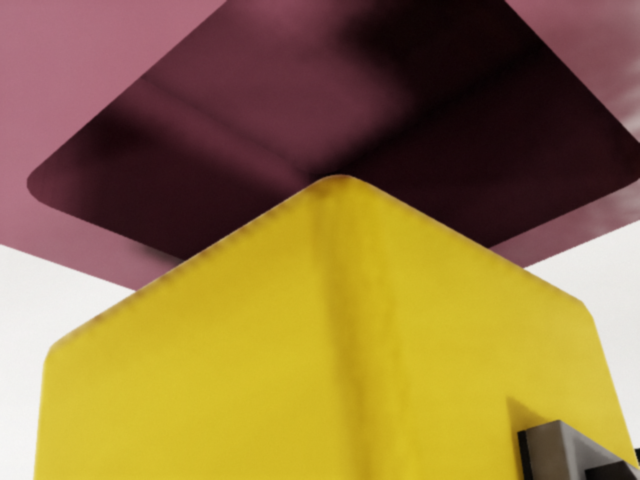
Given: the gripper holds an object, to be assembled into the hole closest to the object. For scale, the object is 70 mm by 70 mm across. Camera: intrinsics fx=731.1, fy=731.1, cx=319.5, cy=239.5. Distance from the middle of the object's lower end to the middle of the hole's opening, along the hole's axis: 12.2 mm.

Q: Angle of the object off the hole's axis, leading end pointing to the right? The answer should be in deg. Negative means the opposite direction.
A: -2
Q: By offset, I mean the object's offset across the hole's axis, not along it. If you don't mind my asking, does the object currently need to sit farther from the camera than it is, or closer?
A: closer
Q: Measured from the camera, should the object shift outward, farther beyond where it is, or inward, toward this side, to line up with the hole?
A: Inward
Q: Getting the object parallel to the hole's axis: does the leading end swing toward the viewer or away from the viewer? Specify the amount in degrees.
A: 2 degrees away
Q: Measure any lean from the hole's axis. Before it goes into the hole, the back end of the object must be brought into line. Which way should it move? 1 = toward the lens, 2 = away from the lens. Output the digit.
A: 1
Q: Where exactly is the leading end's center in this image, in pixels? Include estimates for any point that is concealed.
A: (322, 314)
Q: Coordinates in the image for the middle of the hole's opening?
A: (345, 180)
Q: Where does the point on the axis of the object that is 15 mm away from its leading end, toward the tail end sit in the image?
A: (331, 397)
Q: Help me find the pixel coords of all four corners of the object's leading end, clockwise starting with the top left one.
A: (50, 336), (337, 157), (578, 293), (314, 395)
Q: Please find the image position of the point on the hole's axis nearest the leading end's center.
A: (352, 247)
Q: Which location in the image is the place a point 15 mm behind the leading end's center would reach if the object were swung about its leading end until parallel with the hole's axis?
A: (328, 397)
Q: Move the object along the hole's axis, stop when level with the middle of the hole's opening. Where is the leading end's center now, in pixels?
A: (318, 253)
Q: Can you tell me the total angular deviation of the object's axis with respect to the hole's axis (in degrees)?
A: 3
